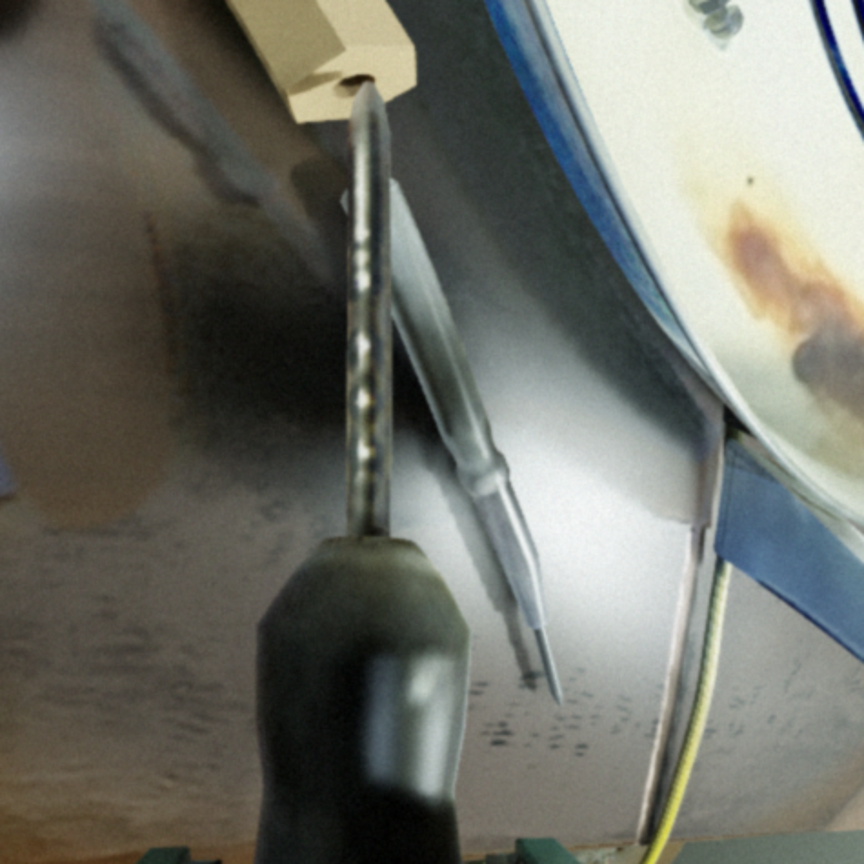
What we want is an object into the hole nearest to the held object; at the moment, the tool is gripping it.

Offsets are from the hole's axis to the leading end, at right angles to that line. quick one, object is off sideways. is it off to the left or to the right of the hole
to the right

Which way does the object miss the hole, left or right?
right

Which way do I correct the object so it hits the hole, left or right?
left

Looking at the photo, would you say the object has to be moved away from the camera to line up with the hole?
Yes

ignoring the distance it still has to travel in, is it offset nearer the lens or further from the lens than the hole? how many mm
nearer the lens, 4 mm

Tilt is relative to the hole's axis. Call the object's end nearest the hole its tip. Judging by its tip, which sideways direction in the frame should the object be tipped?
Left

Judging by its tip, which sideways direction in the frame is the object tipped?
Right

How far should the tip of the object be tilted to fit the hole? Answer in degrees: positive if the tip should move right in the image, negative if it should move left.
-20.3°

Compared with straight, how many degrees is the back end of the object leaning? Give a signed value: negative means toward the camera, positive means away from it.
-11.6°

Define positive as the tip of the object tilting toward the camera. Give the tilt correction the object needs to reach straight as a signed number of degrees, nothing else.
11.6
